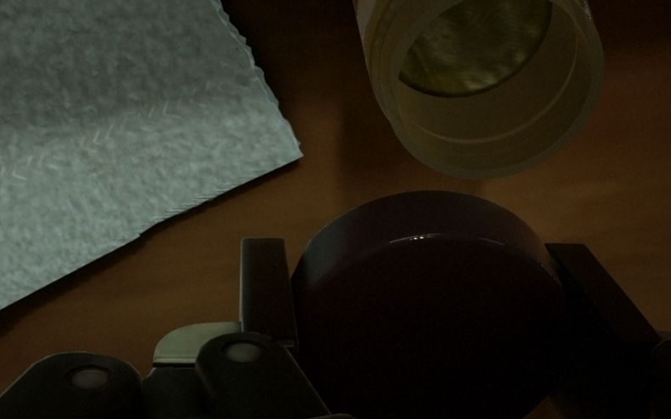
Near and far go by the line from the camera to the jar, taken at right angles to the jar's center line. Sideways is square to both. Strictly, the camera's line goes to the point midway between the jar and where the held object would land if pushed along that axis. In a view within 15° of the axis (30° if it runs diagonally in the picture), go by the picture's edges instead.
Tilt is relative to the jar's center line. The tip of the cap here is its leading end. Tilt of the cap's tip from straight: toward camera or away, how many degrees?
Toward, 2°

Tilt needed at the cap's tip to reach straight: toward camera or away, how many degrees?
Away, 2°

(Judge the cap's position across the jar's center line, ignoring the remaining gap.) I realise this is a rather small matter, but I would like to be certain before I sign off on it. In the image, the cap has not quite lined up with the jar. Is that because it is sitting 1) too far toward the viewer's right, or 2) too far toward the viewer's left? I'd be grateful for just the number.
2

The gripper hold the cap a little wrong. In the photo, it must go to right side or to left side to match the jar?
Right side

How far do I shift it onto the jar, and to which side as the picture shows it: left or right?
23.0 mm to the right

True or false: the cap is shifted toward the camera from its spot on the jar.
False

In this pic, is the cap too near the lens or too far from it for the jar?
Too far

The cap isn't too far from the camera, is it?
Yes, it is.
